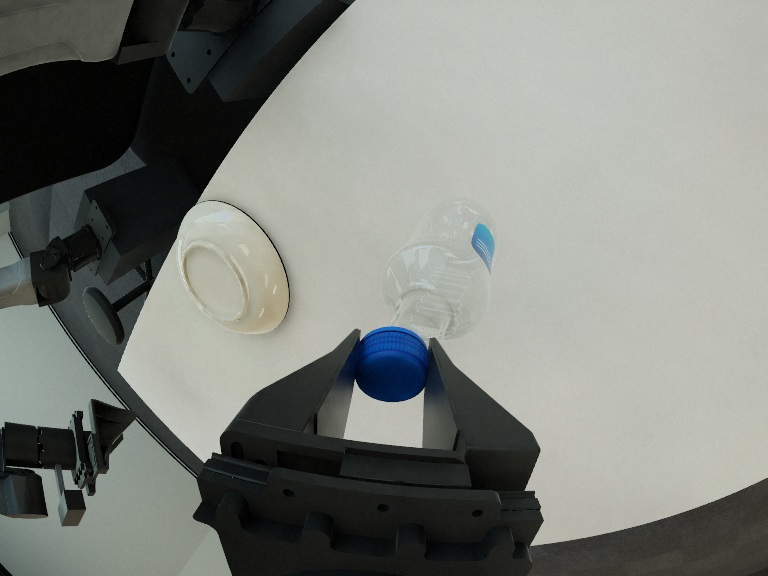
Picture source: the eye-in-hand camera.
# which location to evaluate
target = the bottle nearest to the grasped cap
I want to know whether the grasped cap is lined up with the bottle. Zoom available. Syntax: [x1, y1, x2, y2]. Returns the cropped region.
[340, 270, 480, 410]
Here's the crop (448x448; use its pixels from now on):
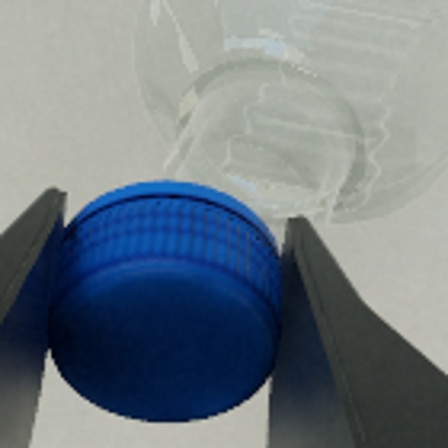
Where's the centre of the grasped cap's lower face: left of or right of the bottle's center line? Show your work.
Leading end at (168, 268), bottle at (241, 204)
Gap along the axis ≈ 18.0 mm
Pushed straight on, it lands at (206, 195)
Its miss has a component of 35.3 px left
Scale that way ≈ 6.55 px/mm
Offset = 35.3 / 6.55 = 5.4 mm
So: left
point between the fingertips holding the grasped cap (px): (179, 244)
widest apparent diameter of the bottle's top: 174 px
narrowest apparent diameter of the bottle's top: 133 px
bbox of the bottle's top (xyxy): [159, 130, 326, 271]
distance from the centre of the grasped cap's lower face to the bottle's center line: 5.6 mm
